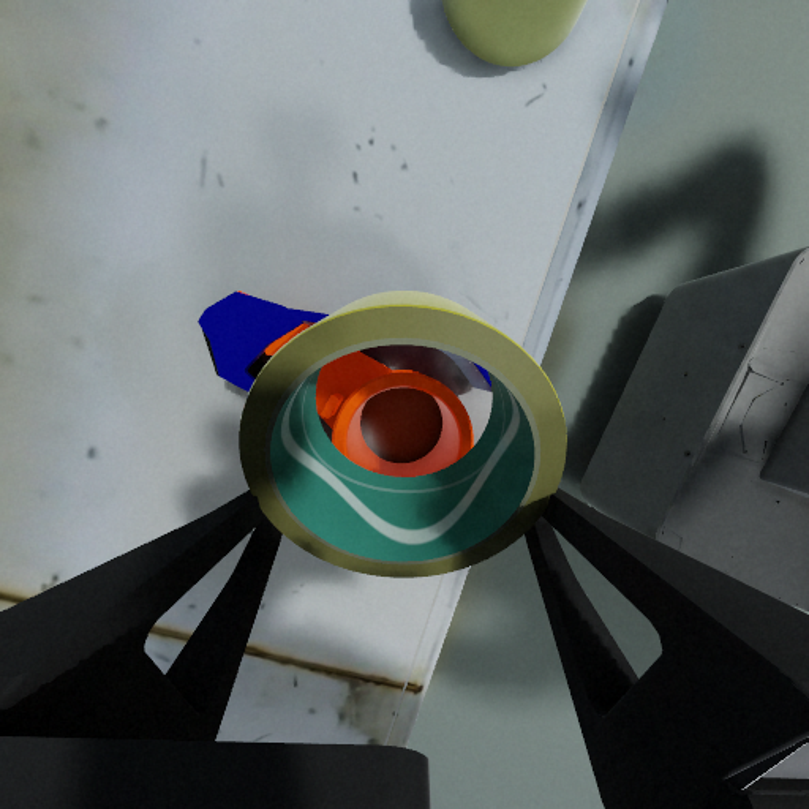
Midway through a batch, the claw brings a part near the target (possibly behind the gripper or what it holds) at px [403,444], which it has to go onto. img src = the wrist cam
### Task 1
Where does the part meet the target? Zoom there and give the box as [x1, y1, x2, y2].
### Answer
[170, 130, 620, 580]
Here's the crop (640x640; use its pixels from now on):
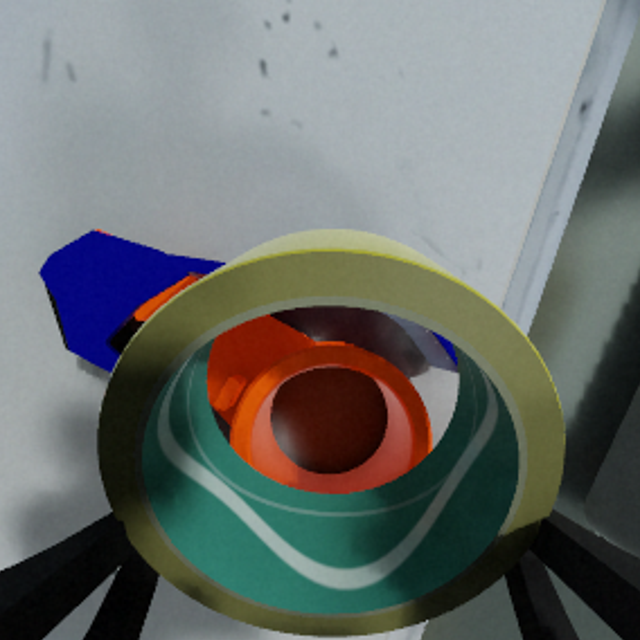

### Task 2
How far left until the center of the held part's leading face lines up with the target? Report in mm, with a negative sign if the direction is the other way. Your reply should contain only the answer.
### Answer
-0.3

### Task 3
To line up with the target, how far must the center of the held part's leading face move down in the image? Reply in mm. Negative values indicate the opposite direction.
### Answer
22.6

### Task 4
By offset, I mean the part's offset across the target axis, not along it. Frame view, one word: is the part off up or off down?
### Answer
up

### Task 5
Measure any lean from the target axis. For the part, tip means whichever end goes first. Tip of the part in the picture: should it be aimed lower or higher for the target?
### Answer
lower

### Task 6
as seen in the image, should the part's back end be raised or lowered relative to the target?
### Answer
it should be raised.

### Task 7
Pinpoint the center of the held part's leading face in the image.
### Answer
(332, 394)

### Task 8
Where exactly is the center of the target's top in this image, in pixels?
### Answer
(331, 447)

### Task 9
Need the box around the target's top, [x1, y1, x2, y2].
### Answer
[230, 346, 431, 542]

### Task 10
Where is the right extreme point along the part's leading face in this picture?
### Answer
(487, 395)

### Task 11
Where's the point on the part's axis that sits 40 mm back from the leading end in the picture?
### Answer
(330, 473)

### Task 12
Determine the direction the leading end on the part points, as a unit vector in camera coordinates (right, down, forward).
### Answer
[0.01, -0.42, 0.91]

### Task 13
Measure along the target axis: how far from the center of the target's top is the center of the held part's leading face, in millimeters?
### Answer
Hard to tell from nearly end-on: probably 11 to 27 mm. A side view would settle it.

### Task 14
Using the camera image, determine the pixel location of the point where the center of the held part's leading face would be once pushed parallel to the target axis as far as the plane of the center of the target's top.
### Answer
(331, 385)

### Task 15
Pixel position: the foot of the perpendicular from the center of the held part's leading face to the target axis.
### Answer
(333, 466)
